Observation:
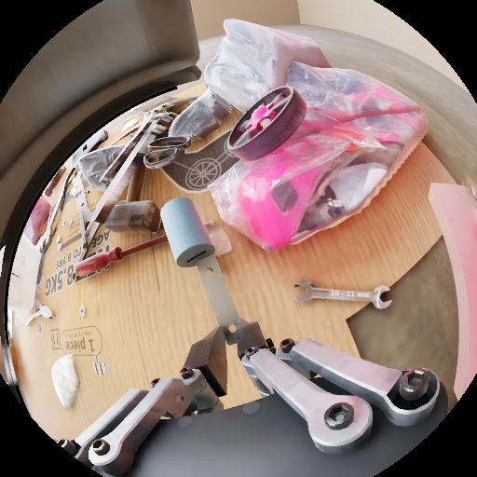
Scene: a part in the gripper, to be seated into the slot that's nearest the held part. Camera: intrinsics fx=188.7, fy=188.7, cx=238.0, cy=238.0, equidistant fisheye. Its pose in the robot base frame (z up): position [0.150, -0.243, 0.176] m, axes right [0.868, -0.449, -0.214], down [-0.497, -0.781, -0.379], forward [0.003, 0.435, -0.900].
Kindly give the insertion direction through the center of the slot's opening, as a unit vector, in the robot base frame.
[0.00, 1.00, 0.00]

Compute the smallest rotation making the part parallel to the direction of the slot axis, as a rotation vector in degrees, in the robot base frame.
[-5, 0, 5]

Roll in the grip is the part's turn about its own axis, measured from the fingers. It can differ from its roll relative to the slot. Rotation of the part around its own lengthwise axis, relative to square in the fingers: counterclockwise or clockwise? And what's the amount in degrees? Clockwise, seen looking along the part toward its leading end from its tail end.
counterclockwise, 3°

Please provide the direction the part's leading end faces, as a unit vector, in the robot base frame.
[0.09, 0.99, 0.08]

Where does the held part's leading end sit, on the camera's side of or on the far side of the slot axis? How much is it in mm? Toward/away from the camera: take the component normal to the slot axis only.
far side, 1.9 mm

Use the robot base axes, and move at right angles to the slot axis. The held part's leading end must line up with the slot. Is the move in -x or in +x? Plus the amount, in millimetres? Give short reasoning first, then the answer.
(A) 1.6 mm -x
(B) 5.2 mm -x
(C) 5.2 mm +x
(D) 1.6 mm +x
Move right ≈ -5.8 mm, along [0.97, 0.00, -0.24]
Move away from the camera ≈ -1.9 mm, along [-0.24, 0.00, -0.97]
x: -5.8 × 0.97 + -1.9 × -0.24 = -5.2 mm
Answer: B

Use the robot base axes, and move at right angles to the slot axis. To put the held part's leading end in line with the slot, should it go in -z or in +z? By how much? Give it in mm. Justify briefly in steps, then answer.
Move right ≈ -5.8 mm, along [0.97, 0.00, -0.24]
Move away from the camera ≈ -1.9 mm, along [-0.24, 0.00, -0.97]
z: -5.8 × -0.24 + -1.9 × -0.97 = 3.2 mm
Answer: +z, 3.2 mm

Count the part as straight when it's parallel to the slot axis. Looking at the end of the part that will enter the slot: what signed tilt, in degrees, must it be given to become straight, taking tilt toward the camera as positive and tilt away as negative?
-6°

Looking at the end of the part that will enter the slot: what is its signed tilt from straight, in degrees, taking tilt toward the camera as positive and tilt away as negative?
6°
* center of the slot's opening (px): (196,256)
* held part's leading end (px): (204,258)
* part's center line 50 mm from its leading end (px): (229,319)
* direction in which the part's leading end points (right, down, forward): [-0.38, -0.85, 0.36]
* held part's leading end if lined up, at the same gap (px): (197,260)
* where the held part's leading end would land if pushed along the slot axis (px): (203,254)
